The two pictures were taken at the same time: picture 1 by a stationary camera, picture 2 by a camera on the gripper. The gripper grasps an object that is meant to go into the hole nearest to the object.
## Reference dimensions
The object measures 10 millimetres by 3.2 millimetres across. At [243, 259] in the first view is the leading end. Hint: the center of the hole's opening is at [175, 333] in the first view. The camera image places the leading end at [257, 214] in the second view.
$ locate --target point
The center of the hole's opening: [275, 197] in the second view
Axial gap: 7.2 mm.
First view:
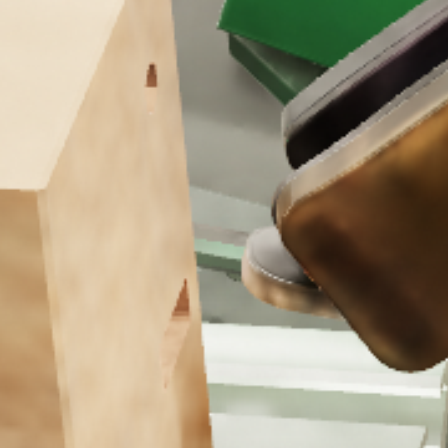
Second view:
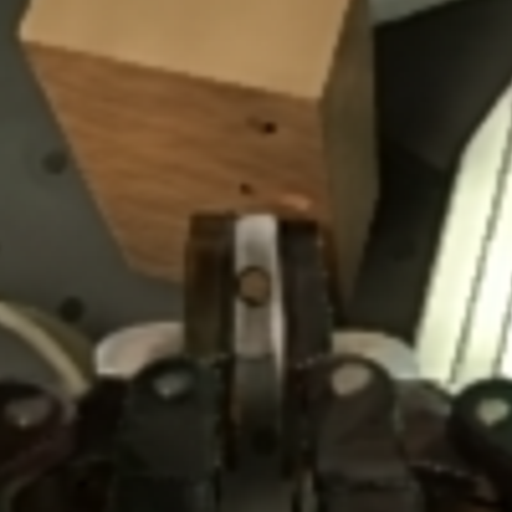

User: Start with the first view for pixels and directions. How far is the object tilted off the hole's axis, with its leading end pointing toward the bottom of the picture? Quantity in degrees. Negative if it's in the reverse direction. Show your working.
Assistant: Leading end at [243, 259]
10 mm back along its center line: [349, 279]
If it were straight, that would be at [350, 264]
The difference has a component of 15.1 px toward the bottom of the picture
At about 10.91 px/mm, that's 15.1 / 10.91 = 1.4 mm
Its tail end leans asin(1.4 / 10) = 8° that way, so its leading end points toward the top of the picture
So: -8
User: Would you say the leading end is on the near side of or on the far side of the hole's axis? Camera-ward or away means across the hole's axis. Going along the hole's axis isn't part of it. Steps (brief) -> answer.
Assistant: The first view: leading end at [243, 259], hole at [175, 333]
The second view: leading end at [257, 214], hole at [275, 197]
Let g be the gap along the axis, d the offset away from the first view's camera, and s the offset downward in the first view
s ≈ -7.1 mm
In the first view it looks 5.9 mm out along the axis: 0.98 g + 0.22 d = 5.9
In the second view it looks -2.0 mm across the axis (right is positive): 0.92 d - 0.39 s = -2.0
Solving: g = 7.2 mm, d = -5.2 mm
So: near side
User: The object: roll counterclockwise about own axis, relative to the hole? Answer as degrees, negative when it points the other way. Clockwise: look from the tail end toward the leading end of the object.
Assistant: -1
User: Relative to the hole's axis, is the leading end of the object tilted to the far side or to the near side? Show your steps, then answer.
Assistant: If it were straight, the object would be seen about 78° from end-on
It's seen about 97° from end-on
Its tail end leans 97 - 78 = 19° to the far side, so its leading end points to the near side
So: near side
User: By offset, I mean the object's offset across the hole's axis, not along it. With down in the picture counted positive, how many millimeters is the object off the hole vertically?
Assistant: -7.1 mm
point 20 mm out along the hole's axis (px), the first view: [387, 344]
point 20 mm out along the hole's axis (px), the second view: [243, 304]
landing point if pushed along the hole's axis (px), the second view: [269, 174]
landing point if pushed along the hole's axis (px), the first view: [166, 255]
